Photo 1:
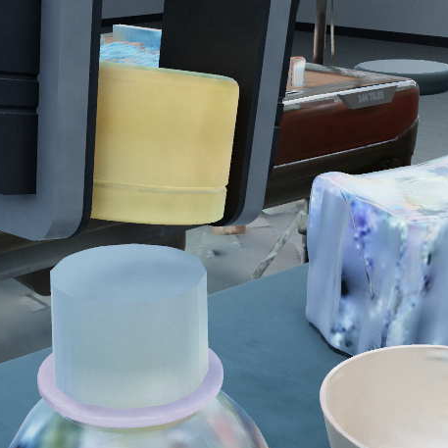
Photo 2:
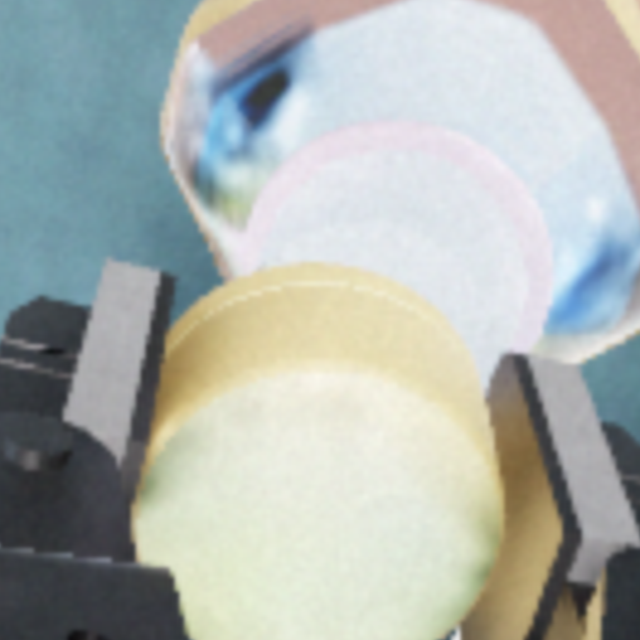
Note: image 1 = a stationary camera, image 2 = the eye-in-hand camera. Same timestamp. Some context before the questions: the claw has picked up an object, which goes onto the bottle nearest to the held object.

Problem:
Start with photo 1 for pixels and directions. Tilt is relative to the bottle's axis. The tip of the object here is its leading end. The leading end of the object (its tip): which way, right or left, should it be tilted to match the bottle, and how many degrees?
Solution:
Right, 7.6°
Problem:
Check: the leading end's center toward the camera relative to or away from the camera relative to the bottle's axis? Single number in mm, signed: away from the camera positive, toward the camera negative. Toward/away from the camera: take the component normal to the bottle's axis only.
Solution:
-3.5
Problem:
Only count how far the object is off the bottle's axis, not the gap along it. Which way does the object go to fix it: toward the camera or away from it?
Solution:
Away from the camera, 3.5 mm.
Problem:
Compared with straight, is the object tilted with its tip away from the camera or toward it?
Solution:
It's tilted with its tip toward the camera.
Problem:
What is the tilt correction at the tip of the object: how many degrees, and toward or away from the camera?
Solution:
9.6° away from the camera
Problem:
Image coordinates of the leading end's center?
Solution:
(123, 206)
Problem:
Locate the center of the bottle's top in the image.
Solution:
(127, 271)
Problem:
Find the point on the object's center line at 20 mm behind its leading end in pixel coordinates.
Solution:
(135, 74)
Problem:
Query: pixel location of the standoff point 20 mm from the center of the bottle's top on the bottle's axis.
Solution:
(122, 154)
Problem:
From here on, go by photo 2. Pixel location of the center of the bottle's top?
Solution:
(366, 348)
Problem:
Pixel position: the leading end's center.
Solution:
(312, 418)
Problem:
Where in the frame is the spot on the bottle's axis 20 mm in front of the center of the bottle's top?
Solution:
(329, 439)
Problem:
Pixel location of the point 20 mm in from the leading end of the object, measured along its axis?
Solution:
(316, 526)
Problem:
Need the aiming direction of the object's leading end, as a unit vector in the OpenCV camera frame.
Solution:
[0.02, -0.29, 0.96]
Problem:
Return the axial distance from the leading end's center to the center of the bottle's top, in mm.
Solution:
12.5 mm
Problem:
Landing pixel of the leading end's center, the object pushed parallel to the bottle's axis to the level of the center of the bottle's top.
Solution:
(337, 363)
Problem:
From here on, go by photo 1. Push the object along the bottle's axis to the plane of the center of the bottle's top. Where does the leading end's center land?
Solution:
(127, 278)
